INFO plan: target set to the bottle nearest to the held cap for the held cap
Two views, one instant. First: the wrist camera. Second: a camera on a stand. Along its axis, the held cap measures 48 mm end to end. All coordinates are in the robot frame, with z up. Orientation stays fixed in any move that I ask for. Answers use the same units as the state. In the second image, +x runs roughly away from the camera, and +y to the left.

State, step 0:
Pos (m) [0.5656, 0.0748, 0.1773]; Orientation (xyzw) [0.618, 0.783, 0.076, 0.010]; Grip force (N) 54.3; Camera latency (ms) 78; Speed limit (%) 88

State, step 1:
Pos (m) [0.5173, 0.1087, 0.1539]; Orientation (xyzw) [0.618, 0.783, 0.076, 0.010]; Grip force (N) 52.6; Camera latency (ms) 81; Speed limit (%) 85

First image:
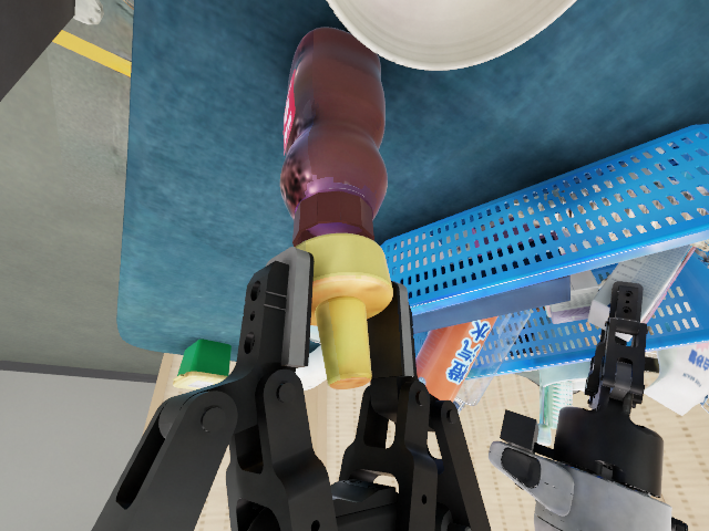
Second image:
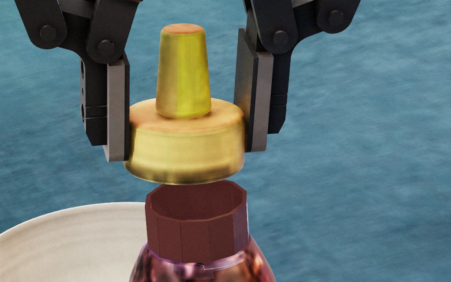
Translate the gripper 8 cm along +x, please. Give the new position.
[0.5973, 0.1087, 0.1539]

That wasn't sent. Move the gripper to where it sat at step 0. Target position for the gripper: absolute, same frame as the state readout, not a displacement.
[0.5656, 0.0748, 0.1773]

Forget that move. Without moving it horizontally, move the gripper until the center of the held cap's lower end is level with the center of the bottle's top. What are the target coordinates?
[0.5173, 0.1087, 0.1427]
